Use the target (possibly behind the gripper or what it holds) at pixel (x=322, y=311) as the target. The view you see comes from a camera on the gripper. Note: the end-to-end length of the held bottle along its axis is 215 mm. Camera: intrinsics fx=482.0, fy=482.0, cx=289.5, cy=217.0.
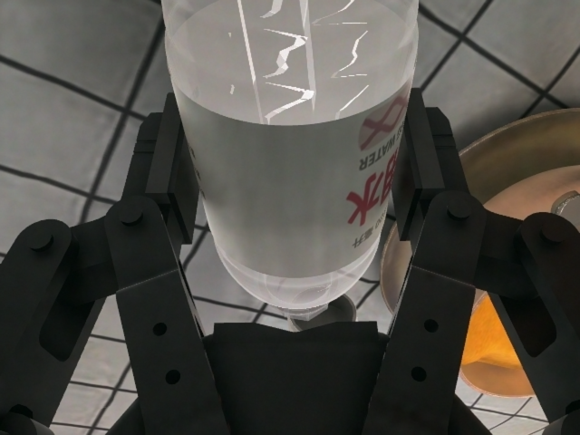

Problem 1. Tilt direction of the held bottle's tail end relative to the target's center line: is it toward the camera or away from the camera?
Toward
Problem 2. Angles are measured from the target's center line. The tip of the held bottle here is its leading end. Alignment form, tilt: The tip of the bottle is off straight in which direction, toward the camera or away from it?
The tip is off straight by 12.6° away from the camera.
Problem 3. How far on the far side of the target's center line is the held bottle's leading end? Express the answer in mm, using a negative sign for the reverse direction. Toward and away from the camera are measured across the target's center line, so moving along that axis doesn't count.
-0.7
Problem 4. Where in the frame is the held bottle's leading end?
[301, 294]
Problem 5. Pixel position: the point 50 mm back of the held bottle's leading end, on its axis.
[299, 217]
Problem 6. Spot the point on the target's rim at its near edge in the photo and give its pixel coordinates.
[322, 336]
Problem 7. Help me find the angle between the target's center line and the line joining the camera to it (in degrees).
40.6°
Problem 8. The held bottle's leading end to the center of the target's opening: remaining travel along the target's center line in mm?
11.1 mm
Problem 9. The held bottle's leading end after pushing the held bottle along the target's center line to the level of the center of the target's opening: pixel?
[301, 312]
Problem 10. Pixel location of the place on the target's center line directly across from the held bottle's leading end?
[323, 293]
